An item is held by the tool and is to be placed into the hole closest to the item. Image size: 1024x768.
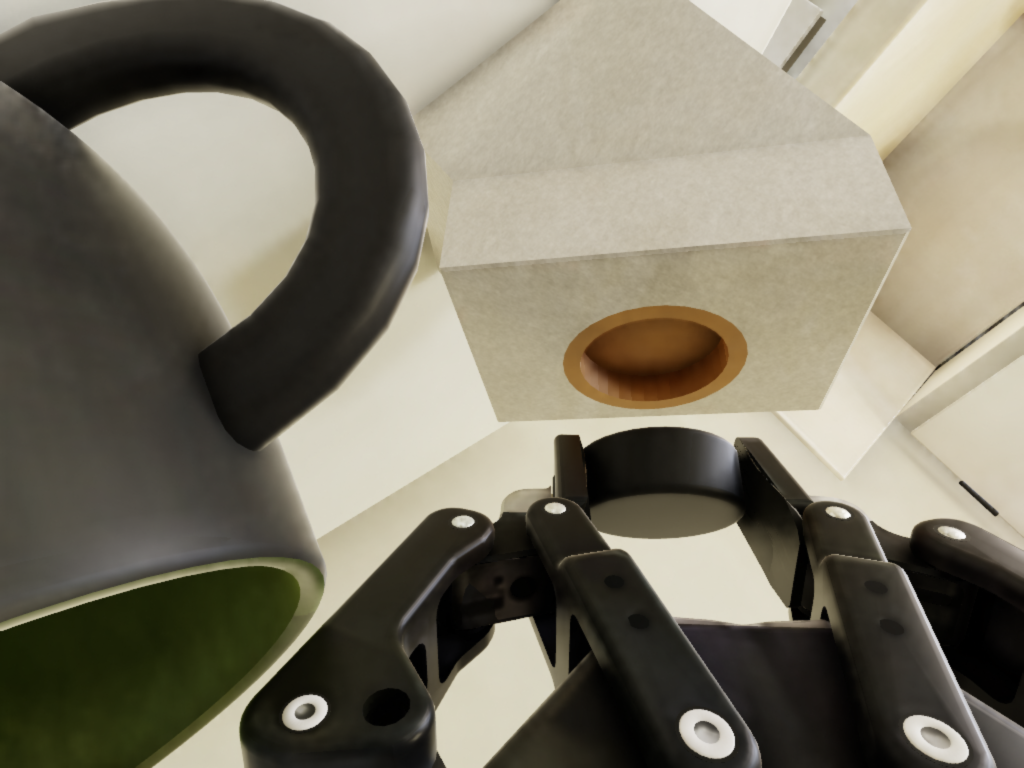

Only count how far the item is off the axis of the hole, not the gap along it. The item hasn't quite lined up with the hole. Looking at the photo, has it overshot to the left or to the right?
It has overshot to the left.
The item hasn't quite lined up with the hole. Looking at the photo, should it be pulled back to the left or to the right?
It should be pulled back to the right.
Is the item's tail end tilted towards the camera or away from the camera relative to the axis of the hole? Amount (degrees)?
4° away
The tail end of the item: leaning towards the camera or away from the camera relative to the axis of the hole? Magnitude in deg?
4° away
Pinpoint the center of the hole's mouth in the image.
(652, 363)
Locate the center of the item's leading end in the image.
(654, 457)
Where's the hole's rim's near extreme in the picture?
(649, 318)
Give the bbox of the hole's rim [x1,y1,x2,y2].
[580, 318, 728, 401]
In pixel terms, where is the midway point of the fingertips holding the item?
(652, 472)
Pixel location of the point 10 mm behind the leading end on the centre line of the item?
(657, 492)
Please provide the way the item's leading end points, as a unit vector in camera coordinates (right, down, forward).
[0.04, -0.87, 0.49]
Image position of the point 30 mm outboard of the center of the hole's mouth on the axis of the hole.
(660, 452)
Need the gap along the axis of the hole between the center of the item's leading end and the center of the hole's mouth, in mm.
31.4
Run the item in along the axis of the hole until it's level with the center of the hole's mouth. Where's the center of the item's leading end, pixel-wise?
(646, 363)
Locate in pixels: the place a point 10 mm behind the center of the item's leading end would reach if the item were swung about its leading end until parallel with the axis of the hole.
(657, 491)
